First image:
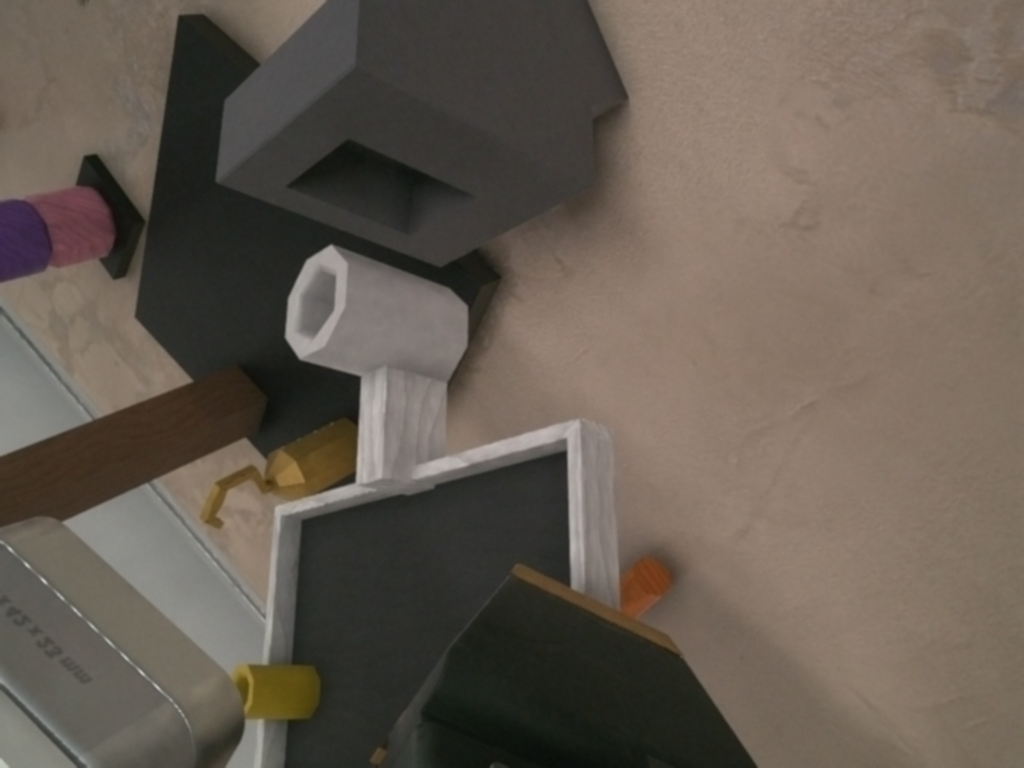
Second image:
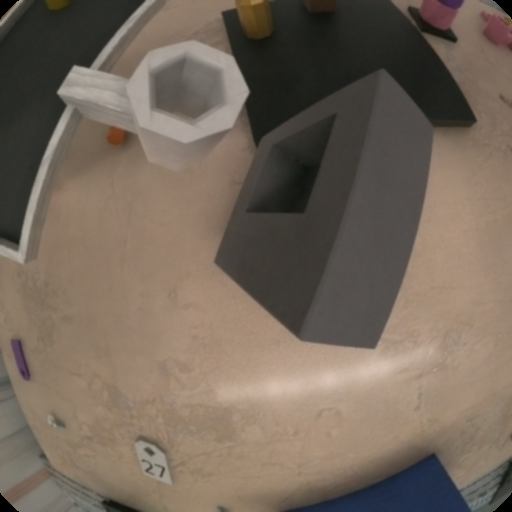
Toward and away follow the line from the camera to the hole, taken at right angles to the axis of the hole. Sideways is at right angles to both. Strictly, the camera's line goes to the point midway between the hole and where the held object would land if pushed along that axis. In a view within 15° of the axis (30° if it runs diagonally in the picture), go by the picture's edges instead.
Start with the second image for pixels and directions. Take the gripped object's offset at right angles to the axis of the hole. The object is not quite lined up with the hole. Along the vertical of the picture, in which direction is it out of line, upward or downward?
Upward
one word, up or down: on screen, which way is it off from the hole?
up
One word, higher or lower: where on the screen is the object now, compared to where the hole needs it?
higher
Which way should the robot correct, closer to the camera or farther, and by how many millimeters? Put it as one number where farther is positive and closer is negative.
-4 mm
